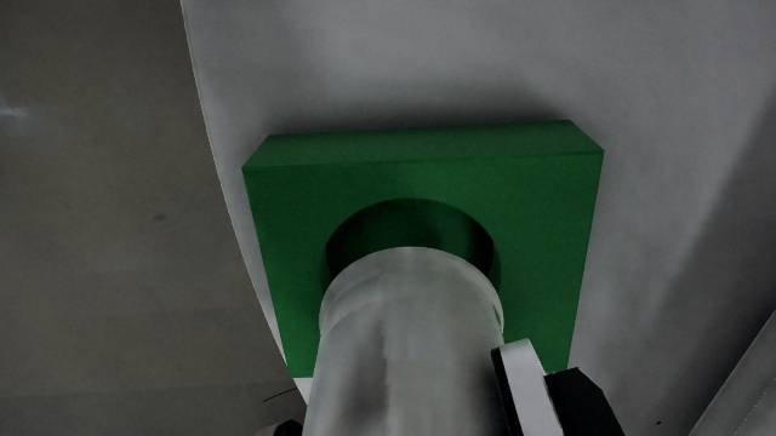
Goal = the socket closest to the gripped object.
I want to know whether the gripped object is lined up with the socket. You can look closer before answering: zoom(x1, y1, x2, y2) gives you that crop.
zoom(190, 96, 530, 436)
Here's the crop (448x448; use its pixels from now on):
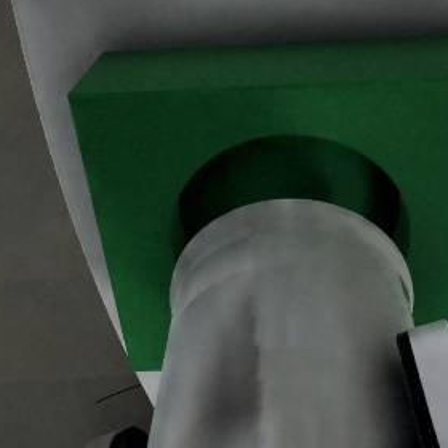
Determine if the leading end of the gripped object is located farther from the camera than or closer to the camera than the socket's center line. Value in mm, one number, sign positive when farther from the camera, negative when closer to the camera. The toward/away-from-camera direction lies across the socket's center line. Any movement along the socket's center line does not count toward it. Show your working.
Leading end at [290, 295], socket at [289, 241]
Gap along the axis ≈ 8.3 mm
Pushed straight in, it lands at [289, 267]
Its miss has a component of 25.4 px farther from the camera
Scale that way ≈ 4.12 px/mm
Offset = 25.4 / 4.12 = 6.2 mm
Answer: 6.2
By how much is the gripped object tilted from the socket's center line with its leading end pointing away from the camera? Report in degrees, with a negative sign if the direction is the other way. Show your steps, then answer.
Leading end at [290, 295]
20 mm back along its center line: [292, 382]
If it were straight, that would be at [292, 381]
The difference has a component of 1.0 px farther from the camera
At about 4.5 px/mm, that's 1.0 / 4.5 = 0.2 mm
Its back end leans asin(0.2 / 20) = 1° that way, so its leading end points closer to the camera
Answer: -1
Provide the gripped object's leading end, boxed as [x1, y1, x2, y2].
[172, 195, 410, 378]
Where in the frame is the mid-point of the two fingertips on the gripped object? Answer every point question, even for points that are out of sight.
[283, 404]
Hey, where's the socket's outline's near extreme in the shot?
[287, 134]
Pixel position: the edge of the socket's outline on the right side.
[410, 240]
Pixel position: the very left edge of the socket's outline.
[170, 243]
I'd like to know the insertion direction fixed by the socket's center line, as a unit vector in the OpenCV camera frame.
[0.03, -0.47, 0.88]
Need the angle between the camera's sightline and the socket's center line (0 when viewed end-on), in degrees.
36°
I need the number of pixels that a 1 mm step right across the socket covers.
5.2
